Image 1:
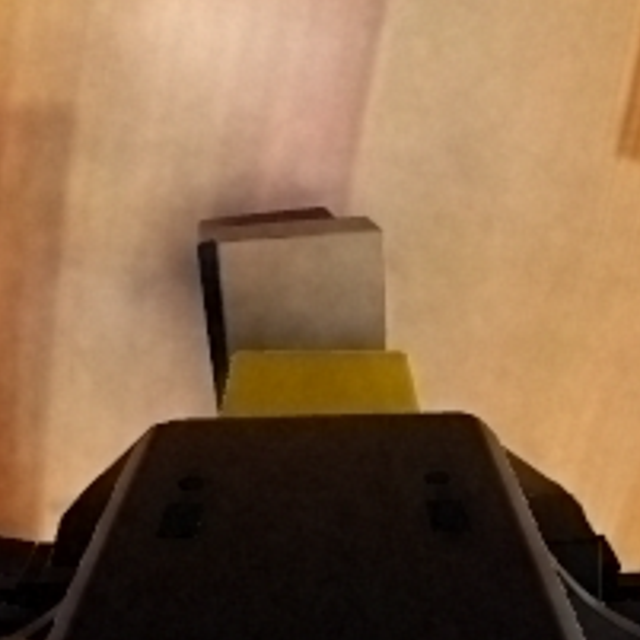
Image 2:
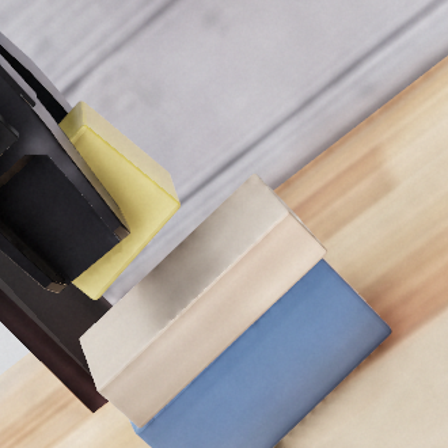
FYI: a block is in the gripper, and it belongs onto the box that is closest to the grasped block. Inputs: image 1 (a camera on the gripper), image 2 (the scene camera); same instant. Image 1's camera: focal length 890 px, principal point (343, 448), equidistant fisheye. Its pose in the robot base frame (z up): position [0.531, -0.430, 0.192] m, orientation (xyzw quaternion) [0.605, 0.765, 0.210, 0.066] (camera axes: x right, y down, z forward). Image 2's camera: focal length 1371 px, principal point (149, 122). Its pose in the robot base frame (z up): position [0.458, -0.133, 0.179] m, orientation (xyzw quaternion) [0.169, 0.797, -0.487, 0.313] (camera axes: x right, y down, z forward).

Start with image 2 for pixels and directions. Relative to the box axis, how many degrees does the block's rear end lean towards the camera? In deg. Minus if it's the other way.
-8

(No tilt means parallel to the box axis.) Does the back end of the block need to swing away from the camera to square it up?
No

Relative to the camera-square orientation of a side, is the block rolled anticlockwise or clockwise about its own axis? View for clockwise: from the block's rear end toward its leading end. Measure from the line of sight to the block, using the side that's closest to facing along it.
clockwise

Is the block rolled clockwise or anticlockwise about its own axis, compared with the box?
clockwise

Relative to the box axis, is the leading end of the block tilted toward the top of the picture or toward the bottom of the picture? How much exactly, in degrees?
5° up

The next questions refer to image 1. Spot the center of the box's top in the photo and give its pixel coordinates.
(310, 399)

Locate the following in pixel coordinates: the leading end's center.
(320, 431)

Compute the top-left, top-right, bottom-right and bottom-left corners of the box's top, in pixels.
(215, 242), (384, 228), (393, 535), (246, 552)

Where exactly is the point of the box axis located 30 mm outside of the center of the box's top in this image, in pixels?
(334, 470)

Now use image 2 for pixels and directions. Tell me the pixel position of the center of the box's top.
(178, 277)

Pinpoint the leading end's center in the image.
(135, 236)

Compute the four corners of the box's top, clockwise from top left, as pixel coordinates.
(77, 338), (254, 170), (288, 209), (96, 391)

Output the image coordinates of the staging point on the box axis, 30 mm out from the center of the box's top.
(90, 193)

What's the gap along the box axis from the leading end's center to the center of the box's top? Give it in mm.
14.8 mm

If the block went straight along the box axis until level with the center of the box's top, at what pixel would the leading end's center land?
(177, 277)

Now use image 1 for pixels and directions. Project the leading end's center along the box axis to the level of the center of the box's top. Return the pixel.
(309, 399)

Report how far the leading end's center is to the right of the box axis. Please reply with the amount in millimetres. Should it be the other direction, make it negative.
-0.2

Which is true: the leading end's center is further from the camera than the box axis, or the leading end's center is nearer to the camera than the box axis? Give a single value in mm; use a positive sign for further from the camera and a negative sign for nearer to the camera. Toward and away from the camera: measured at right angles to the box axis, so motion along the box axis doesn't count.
0.1
